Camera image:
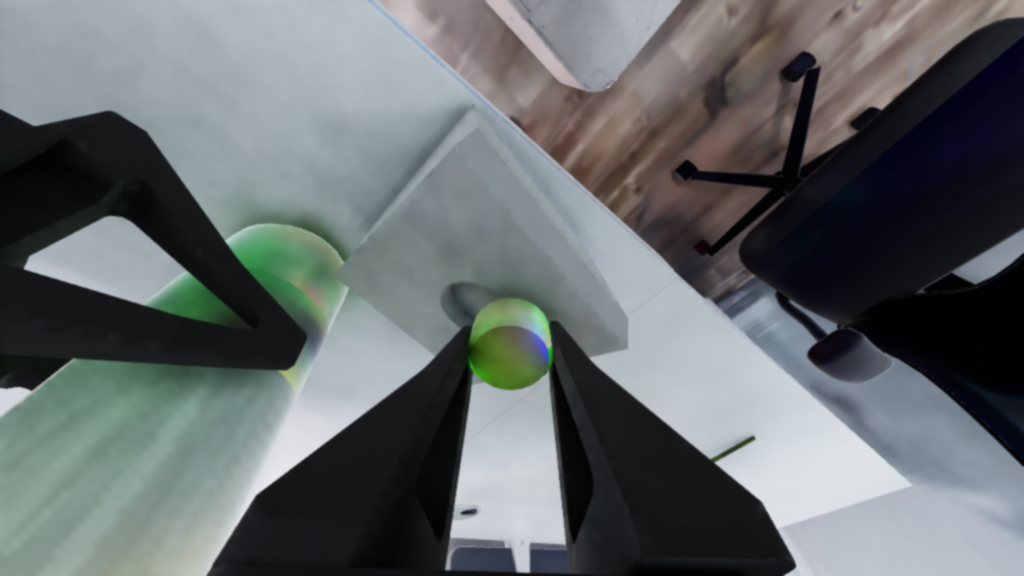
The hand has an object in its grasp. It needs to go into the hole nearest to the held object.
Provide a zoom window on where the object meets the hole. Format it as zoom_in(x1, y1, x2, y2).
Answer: zoom_in(340, 180, 640, 480)
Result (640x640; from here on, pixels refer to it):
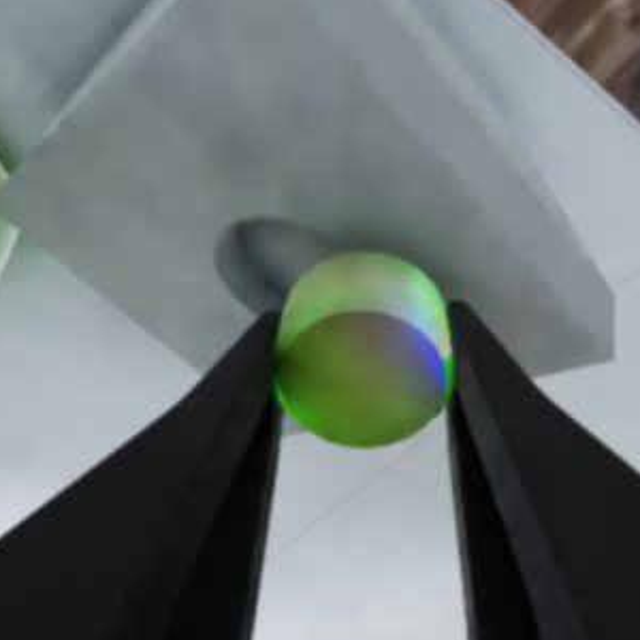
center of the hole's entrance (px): [292, 280]
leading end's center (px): [364, 325]
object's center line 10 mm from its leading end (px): [363, 357]
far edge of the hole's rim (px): [276, 325]
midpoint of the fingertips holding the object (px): [364, 330]
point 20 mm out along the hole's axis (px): [252, 358]
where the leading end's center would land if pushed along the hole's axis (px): [378, 288]
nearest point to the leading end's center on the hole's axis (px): [274, 315]
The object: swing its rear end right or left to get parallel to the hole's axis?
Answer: left
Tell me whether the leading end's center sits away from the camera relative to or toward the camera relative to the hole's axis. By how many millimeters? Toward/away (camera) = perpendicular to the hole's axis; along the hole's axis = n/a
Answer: 8.6 mm toward
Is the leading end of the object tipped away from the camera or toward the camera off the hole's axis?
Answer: away
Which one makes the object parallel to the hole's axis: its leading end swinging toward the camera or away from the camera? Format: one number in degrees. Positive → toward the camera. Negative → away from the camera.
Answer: +23
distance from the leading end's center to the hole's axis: 18.6 mm
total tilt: 24°
